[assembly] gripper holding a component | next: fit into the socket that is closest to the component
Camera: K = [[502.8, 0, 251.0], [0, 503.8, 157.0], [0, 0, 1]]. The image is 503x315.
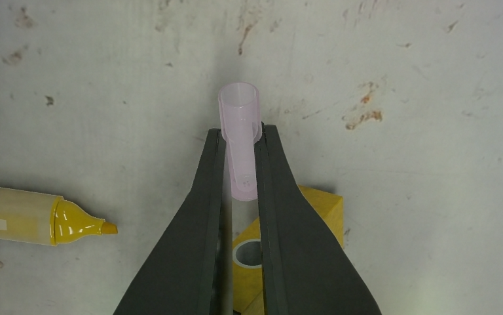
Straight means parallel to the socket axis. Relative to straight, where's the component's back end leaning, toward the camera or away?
It's leaning toward the camera.
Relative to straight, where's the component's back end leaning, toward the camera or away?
It's leaning toward the camera.
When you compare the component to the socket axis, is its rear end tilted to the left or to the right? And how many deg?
1° right
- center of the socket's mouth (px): (254, 253)
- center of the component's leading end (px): (246, 186)
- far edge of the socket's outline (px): (253, 241)
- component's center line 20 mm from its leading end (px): (243, 144)
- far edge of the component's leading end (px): (245, 172)
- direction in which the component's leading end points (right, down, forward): [0.05, 0.69, 0.72]
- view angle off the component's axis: 41°
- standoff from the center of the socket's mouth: 29 mm
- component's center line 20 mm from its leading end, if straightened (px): (240, 133)
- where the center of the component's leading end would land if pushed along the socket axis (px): (254, 253)
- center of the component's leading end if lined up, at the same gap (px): (246, 186)
